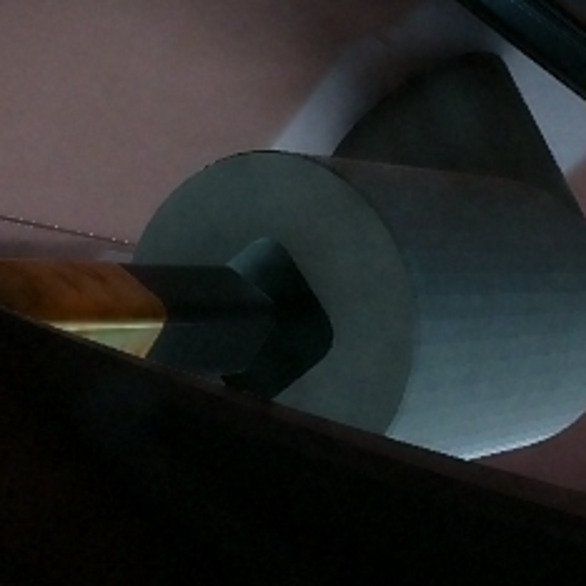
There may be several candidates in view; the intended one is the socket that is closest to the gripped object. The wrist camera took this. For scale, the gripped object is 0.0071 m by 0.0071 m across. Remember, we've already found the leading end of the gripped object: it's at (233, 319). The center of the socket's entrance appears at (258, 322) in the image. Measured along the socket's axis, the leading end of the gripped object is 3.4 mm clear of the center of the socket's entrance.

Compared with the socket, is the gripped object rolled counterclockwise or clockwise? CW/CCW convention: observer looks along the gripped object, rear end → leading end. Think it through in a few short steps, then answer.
Across its leading end, its midline runs from (211, 354) to (255, 283)
Matched to the socket, that would run from (202, 343) to (265, 294)
So it's rolled about 19° counterclockwise
Final answer: counterclockwise
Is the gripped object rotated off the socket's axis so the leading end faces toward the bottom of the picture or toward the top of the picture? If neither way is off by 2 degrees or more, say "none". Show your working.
Leading end at (233, 319)
10 mm back along its center line: (171, 321)
If it were straight, that would be at (162, 322)
The difference has a component of 0.8 px toward the top of the picture
At about 13.42 px/mm, that's 0.8 / 13.42 = 0.1 mm
Its rear end leans asin(0.1 / 10) = 1° that way, so its leading end points toward the bottom of the picture
Final answer: none
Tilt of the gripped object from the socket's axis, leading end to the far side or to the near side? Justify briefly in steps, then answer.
If it were straight, the gripped object would be seen about 33° from end-on
It's seen about 28° from end-on
Its rear end leans 33 - 28 = 5° to the near side, so its leading end points to the far side
Final answer: far side
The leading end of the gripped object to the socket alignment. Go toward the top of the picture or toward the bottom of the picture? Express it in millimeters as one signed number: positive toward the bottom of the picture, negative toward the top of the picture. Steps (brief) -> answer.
Leading end at (233, 319), socket at (258, 322)
Gap along the axis ≈ 3.4 mm
Pushed straight in, it lands at (255, 317)
Its miss has a component of 4.8 px toward the top of the picture
Scale that way ≈ 12.27 px/mm
Offset = 4.8 / 12.27 = 0.4 mm
Final answer: 0.4
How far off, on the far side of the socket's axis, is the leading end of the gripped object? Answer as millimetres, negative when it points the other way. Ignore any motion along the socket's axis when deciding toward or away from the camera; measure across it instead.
0.3
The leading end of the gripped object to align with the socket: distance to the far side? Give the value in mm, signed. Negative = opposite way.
-0.3
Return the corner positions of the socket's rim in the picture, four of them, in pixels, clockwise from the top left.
(179, 304), (271, 225), (344, 342), (245, 420)
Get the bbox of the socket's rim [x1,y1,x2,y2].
[179, 225, 344, 420]
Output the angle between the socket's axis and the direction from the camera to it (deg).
32 degrees
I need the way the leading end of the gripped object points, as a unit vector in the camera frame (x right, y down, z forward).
[0.52, 0.13, 0.84]
